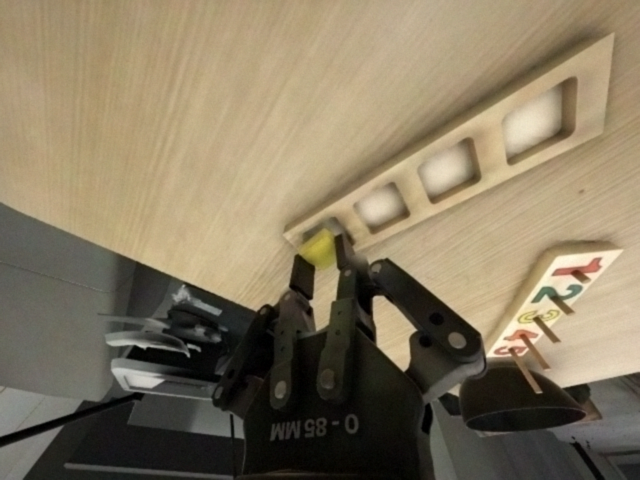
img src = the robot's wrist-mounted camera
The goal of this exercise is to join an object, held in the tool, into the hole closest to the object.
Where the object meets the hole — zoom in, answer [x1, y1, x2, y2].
[270, 190, 370, 290]
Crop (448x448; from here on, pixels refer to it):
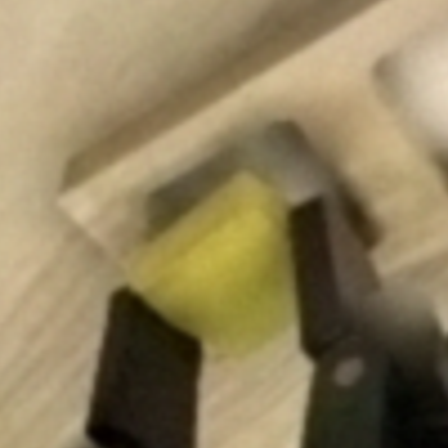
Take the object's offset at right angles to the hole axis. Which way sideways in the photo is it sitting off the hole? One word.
left
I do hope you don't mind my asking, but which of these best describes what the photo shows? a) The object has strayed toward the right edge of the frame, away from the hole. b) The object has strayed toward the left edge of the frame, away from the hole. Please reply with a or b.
b
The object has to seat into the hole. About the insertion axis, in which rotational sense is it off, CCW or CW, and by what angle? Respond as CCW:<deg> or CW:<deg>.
CCW:11
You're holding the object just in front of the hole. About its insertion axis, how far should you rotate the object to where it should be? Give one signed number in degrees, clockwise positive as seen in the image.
+11°
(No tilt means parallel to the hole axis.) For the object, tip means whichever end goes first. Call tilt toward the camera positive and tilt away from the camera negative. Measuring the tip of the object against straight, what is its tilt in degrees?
+8°
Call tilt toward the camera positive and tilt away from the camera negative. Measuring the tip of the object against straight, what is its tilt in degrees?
+8°
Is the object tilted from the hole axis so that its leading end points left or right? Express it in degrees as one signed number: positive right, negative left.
-4
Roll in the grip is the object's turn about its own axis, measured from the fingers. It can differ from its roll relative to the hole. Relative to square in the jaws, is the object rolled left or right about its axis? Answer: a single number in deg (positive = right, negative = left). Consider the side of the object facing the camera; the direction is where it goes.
-14
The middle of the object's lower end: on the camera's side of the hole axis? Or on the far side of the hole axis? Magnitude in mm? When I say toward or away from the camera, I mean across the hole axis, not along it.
far side, 2.2 mm
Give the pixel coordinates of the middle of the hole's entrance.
[261, 223]
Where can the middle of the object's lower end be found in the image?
[239, 250]
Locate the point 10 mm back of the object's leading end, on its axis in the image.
[242, 289]
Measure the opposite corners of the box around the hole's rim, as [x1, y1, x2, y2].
[132, 112, 386, 316]
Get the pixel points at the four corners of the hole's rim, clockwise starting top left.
[132, 203], [287, 112], [386, 242], [239, 316]
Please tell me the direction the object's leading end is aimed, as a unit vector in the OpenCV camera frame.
[-0.05, -0.71, 0.71]
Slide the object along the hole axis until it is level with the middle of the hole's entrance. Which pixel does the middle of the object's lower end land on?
[239, 232]
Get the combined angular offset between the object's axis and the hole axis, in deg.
9 degrees
